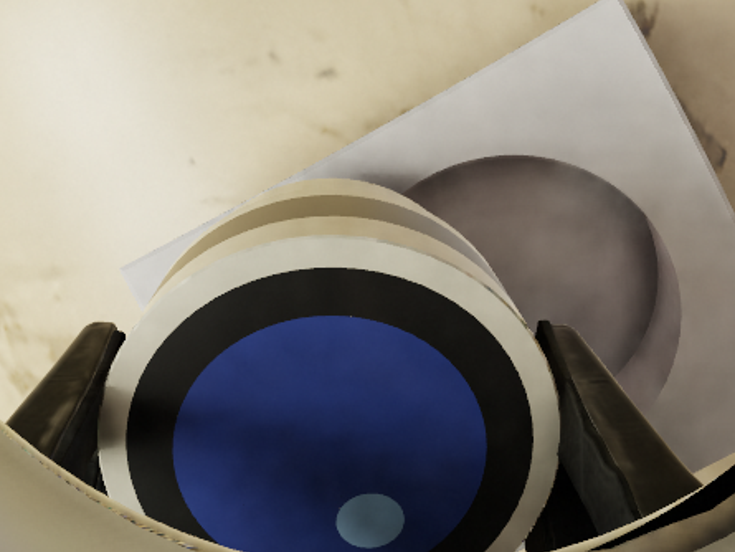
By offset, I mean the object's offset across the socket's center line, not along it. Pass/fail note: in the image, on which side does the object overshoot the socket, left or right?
Left
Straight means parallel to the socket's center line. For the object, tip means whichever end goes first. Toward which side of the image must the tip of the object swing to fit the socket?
Right
